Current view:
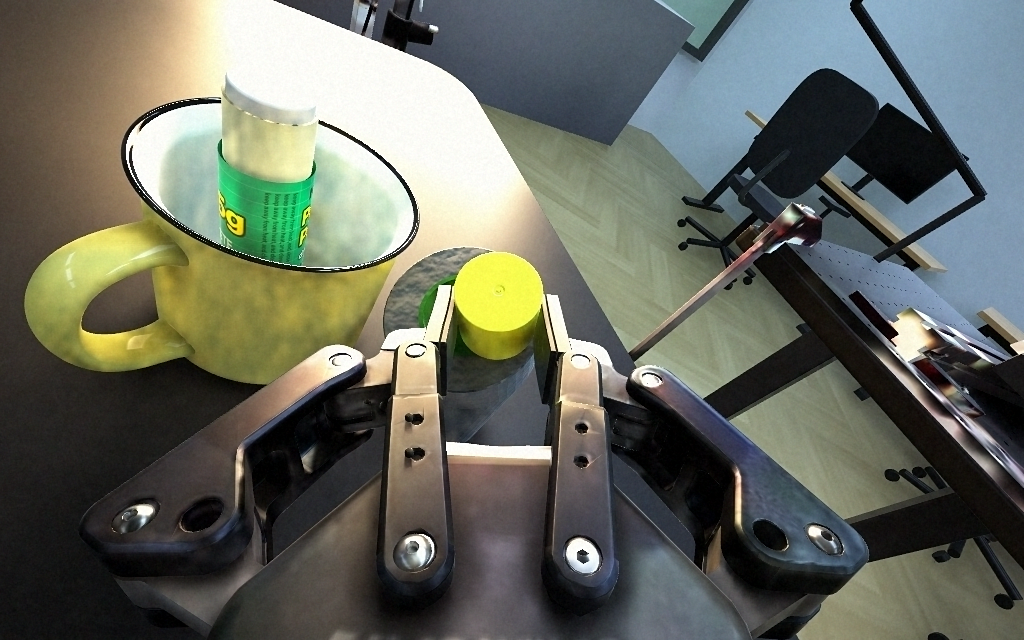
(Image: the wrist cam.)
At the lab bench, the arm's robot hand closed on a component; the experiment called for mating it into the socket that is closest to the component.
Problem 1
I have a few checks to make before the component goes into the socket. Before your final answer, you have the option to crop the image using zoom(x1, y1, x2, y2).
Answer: zoom(300, 150, 590, 440)
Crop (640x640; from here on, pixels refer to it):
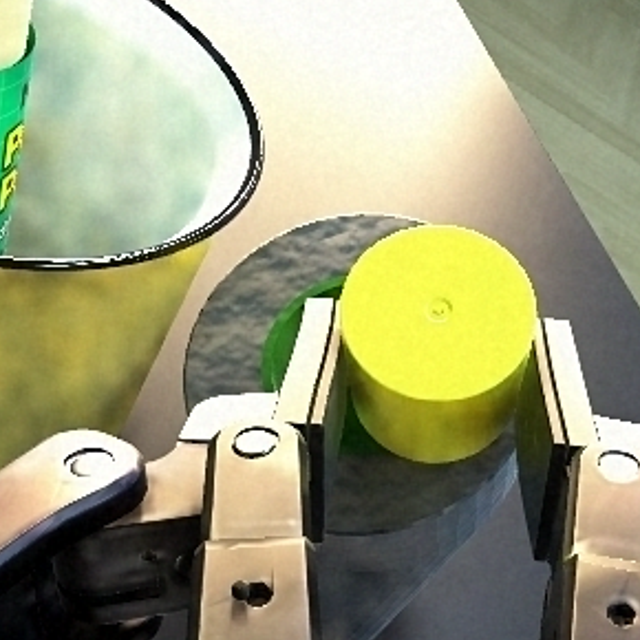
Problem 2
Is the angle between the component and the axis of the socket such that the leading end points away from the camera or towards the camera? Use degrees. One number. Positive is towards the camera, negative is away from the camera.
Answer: -1
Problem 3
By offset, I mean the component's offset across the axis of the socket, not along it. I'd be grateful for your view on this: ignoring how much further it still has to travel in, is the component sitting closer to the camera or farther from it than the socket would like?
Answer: closer
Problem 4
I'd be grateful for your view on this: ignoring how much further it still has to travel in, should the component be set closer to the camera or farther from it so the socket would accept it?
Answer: farther
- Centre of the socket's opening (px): (361, 360)
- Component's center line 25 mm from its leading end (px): (438, 321)
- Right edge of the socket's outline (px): (450, 349)
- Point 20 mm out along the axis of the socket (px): (350, 310)
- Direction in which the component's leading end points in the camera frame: [-0.05, 0.39, 0.92]
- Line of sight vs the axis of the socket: 25°
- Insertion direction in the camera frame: [-0.02, 0.41, 0.91]
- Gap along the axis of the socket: 5.2 mm
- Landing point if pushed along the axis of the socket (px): (435, 394)
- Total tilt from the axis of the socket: 2°
